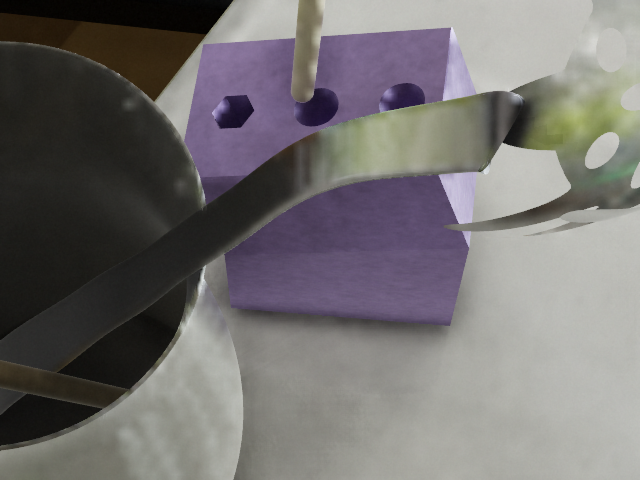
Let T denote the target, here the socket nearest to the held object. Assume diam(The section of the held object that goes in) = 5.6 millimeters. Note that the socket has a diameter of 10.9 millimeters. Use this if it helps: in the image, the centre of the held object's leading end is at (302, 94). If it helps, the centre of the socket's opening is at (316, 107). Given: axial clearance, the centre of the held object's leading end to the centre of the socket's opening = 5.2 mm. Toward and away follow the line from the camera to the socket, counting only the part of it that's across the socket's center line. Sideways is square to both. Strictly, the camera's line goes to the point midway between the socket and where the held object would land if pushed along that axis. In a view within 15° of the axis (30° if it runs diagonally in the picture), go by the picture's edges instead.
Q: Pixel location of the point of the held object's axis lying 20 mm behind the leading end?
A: (306, 48)

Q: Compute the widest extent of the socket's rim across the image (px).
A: 47

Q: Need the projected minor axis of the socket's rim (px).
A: 36

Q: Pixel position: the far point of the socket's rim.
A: (308, 90)

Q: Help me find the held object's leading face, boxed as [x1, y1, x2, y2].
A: [290, 85, 313, 104]

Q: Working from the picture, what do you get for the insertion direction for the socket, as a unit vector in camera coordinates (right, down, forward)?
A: [0.28, 0.50, 0.82]

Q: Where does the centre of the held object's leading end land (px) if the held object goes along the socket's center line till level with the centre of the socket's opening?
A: (308, 107)

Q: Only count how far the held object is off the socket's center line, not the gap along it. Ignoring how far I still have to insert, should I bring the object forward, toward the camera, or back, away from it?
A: I should bring it forward.

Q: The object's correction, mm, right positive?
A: 1.7 mm

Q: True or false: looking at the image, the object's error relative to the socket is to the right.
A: False

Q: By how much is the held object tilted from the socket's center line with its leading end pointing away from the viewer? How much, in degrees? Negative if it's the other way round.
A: 12

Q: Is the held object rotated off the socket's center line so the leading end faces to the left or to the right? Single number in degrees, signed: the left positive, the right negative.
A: 16

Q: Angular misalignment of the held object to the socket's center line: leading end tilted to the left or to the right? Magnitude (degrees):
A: 16° left
